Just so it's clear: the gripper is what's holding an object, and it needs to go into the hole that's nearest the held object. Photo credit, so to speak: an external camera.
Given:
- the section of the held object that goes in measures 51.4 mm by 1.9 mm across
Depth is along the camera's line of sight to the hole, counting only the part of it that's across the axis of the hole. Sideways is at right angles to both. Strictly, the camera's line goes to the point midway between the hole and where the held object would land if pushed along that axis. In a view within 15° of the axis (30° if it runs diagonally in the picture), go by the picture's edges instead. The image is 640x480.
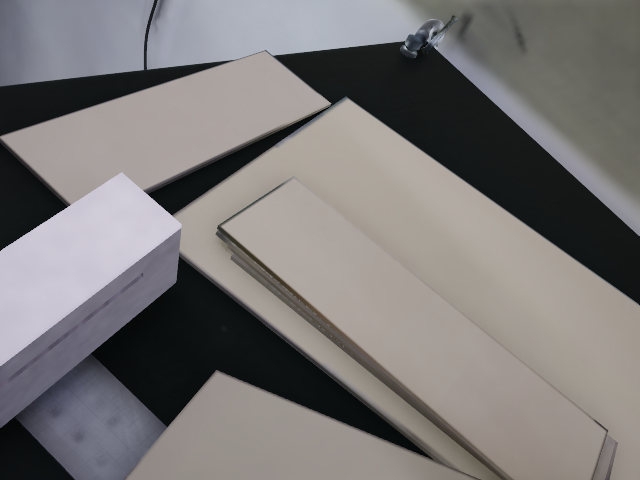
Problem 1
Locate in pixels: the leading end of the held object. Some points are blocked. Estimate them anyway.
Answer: [156, 442]
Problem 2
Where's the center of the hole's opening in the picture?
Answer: [65, 335]
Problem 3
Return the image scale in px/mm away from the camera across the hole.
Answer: 1.4
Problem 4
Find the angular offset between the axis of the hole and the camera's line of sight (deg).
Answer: 68.4 degrees
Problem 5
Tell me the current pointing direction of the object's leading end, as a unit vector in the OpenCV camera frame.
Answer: [-0.89, -0.26, 0.37]
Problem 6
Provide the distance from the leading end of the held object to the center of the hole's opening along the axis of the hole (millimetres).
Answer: 36.3 mm
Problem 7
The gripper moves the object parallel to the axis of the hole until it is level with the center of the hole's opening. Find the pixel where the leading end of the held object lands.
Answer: [57, 346]
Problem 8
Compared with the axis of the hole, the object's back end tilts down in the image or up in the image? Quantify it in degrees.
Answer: Up, 14.7 degrees
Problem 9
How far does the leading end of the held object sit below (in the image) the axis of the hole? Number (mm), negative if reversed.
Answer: 3.1
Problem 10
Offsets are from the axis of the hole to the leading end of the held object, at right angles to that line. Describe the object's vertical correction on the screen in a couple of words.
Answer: Move it up
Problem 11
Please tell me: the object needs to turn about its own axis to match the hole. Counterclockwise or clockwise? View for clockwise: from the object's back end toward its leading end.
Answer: Counterclockwise
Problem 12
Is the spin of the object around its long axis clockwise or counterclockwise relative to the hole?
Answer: Clockwise
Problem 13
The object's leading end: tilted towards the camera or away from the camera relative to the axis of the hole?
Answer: Away
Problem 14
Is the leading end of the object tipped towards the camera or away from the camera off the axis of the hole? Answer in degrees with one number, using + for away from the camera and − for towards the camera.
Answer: 20.1
